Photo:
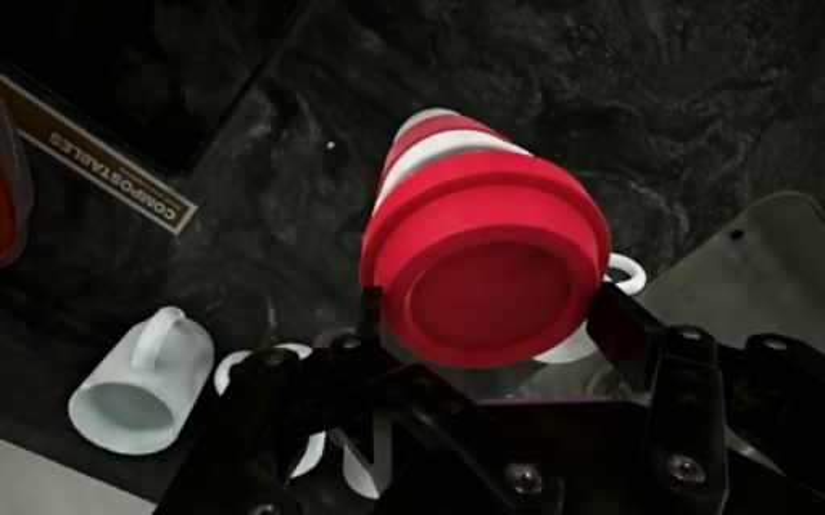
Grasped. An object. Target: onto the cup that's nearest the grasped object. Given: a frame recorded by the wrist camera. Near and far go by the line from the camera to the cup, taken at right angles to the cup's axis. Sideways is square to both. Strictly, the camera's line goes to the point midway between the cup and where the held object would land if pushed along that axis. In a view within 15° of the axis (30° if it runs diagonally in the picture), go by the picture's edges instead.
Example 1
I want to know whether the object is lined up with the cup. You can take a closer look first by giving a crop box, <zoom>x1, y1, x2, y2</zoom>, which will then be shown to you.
<zoom>290, 0, 720, 430</zoom>
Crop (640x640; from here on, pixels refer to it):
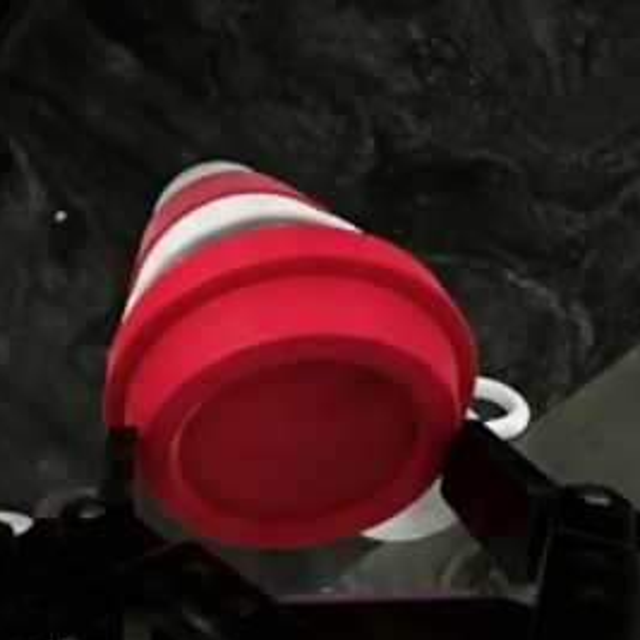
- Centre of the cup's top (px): [268, 361]
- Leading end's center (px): [280, 379]
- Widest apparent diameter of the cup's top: 304 px
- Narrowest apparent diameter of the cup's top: 267 px
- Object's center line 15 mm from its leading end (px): [289, 417]
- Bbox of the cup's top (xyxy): [119, 211, 417, 484]
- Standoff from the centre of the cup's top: 16.1 mm
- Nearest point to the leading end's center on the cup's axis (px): [278, 386]
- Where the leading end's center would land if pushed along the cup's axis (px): [270, 354]

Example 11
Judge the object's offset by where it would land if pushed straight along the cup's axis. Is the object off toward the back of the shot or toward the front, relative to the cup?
Toward the front

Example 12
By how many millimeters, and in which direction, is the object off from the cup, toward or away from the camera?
2.0 mm toward the camera

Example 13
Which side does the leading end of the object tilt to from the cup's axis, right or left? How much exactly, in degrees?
5.8° right

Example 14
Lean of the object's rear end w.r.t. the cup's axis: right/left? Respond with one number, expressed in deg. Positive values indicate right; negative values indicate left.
-5.8

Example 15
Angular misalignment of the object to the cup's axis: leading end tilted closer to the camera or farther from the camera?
Closer

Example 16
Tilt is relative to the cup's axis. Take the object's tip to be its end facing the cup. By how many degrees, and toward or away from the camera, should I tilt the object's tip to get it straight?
13.4 degrees, away from the camera.
